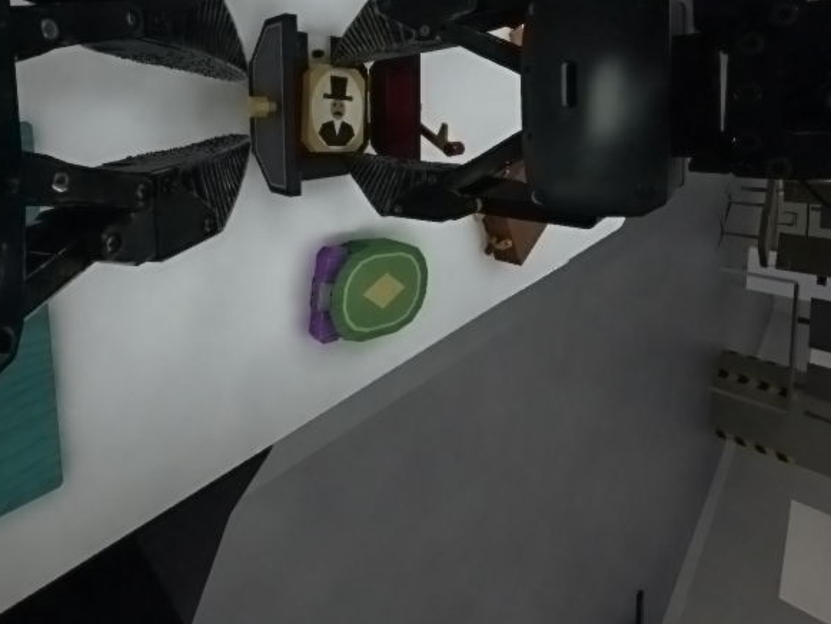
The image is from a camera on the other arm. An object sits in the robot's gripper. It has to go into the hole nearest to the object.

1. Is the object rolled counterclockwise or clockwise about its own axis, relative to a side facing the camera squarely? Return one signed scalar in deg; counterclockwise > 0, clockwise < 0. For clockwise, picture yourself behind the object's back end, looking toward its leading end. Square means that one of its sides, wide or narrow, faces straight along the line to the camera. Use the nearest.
-6

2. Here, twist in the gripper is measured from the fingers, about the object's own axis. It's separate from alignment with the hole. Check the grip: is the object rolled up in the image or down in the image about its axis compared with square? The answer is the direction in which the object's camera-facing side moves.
Up

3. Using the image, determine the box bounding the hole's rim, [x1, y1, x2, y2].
[291, 69, 348, 158]

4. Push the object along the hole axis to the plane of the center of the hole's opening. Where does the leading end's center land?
[321, 109]

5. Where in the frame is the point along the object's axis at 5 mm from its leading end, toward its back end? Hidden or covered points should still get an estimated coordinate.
[335, 109]

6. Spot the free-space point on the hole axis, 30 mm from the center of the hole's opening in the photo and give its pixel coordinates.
[355, 114]

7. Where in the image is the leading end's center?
[330, 109]

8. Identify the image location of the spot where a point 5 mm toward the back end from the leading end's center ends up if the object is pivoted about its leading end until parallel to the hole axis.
[336, 109]

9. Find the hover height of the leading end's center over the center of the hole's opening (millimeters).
8.2

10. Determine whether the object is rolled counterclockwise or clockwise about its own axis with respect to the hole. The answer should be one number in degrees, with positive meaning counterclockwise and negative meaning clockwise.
-5

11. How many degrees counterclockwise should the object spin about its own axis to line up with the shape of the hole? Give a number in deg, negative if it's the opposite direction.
+5

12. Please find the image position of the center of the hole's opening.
[321, 114]

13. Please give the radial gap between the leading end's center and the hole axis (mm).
2.4
